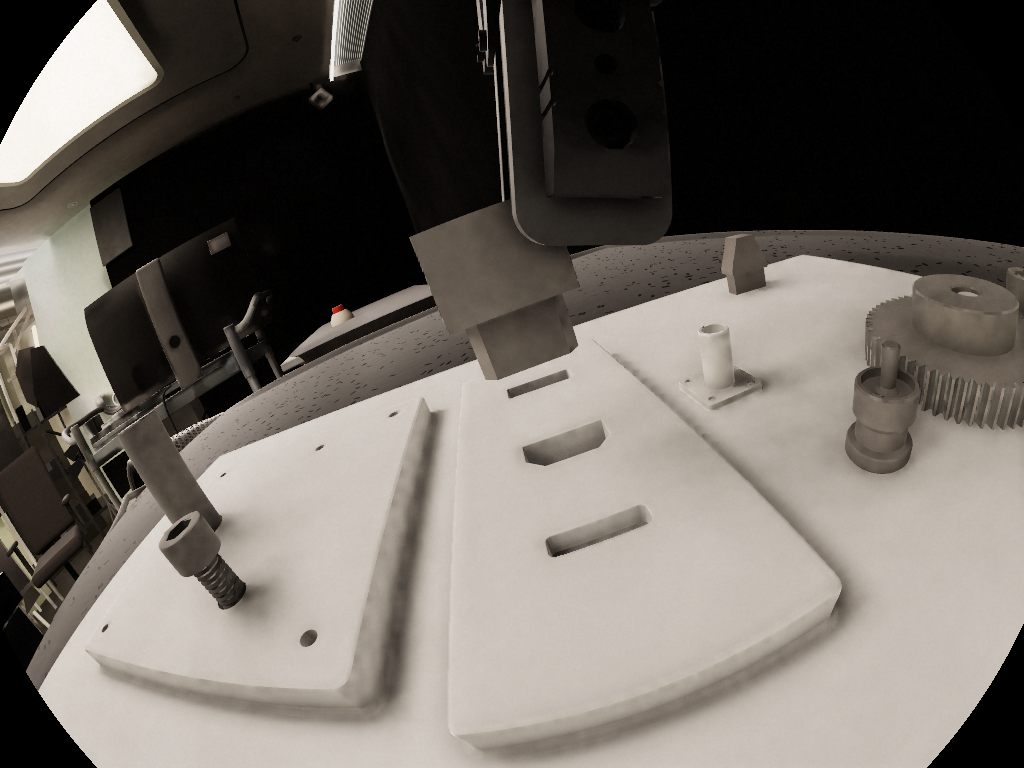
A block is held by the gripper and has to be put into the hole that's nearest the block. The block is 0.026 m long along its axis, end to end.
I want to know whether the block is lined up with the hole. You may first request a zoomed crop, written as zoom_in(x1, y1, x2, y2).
zoom_in(360, 180, 800, 620)
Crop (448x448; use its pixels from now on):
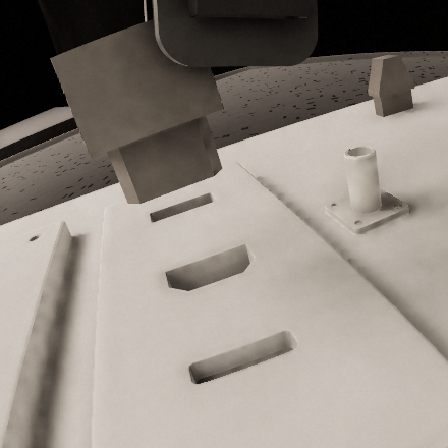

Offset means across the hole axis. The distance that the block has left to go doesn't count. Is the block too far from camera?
No

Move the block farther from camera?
Yes

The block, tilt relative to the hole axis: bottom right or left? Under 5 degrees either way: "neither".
neither

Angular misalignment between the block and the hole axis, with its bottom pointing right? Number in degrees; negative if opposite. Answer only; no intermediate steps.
1

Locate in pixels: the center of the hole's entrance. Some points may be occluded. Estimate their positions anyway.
x=210, y=268

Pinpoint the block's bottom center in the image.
x=173, y=182

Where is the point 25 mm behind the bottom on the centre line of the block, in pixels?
x=121, y=39

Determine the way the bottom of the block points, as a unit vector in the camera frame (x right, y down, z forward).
[0.34, 0.87, 0.36]

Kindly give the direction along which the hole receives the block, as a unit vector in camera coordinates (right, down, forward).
[0.31, 0.88, 0.36]

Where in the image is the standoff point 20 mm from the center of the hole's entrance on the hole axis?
x=182, y=181

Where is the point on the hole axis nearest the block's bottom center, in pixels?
x=178, y=168

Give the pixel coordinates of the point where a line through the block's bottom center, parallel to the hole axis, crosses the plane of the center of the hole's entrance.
x=208, y=289

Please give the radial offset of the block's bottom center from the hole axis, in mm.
7.1 mm
